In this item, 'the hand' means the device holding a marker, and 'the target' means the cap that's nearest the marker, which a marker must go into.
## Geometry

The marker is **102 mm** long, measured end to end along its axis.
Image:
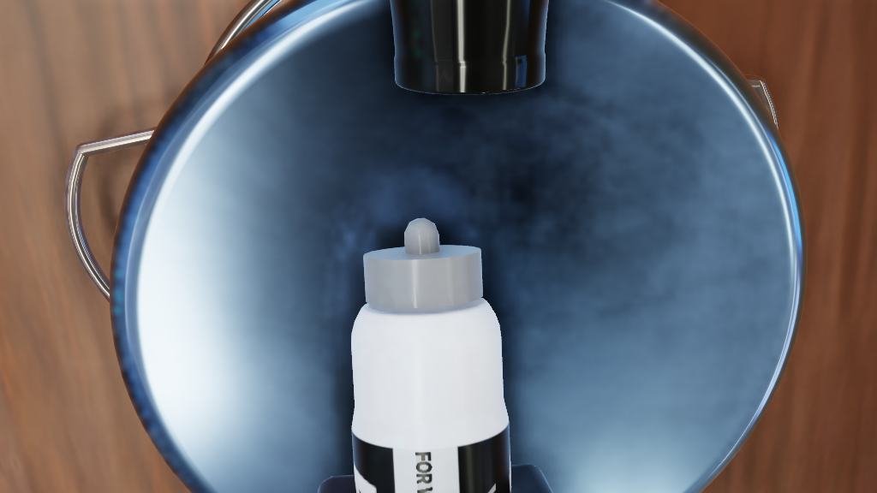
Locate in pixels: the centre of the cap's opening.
(469, 81)

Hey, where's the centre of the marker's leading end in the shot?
(420, 218)

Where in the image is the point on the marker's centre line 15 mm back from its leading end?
(427, 352)

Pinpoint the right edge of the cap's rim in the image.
(537, 80)

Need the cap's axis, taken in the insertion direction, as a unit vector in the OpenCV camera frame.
[-0.02, -0.93, -0.36]

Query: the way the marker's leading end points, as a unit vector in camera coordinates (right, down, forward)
[-0.05, -0.99, -0.11]

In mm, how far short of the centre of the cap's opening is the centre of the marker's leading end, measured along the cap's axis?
14.4 mm

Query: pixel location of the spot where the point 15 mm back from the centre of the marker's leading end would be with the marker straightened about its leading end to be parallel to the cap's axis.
(424, 341)

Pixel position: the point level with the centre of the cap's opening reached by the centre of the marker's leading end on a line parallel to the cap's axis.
(416, 85)

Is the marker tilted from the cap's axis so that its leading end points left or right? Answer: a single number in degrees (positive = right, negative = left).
-1.6

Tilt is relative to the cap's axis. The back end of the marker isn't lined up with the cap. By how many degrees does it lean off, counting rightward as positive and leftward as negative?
+1.6°

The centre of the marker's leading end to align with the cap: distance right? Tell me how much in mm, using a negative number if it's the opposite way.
+5.5

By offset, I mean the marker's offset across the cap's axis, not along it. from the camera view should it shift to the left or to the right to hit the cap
to the right

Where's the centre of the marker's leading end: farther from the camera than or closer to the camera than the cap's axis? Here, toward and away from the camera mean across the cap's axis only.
closer

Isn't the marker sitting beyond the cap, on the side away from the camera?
No

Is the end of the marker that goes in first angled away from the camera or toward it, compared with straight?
away

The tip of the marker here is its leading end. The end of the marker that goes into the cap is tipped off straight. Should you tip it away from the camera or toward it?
toward
